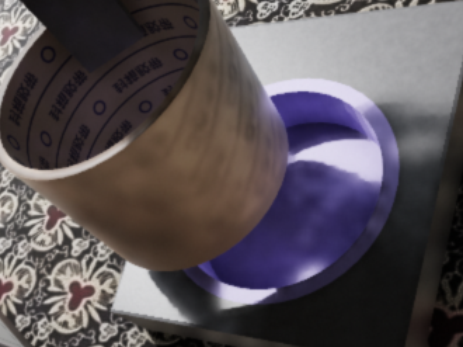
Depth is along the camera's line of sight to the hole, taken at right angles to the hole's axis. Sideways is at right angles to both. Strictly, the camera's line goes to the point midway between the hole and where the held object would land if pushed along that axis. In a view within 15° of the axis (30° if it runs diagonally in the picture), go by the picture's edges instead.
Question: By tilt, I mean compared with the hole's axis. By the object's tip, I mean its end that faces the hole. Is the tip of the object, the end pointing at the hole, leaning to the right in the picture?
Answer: No
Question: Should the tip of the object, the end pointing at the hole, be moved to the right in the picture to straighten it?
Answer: Yes
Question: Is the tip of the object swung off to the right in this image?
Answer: No.
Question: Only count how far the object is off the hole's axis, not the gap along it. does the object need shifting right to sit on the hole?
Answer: yes
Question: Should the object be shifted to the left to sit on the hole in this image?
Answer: No
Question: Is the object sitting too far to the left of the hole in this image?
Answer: Yes
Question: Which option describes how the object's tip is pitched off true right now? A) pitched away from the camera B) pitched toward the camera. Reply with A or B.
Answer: B
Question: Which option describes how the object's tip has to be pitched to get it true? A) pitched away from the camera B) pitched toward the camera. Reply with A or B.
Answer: A
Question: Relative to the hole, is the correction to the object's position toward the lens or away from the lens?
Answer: Toward the lens
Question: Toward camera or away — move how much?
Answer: 19.6 mm toward the camera.
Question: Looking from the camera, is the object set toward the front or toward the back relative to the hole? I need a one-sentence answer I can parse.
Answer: It is set toward the back.
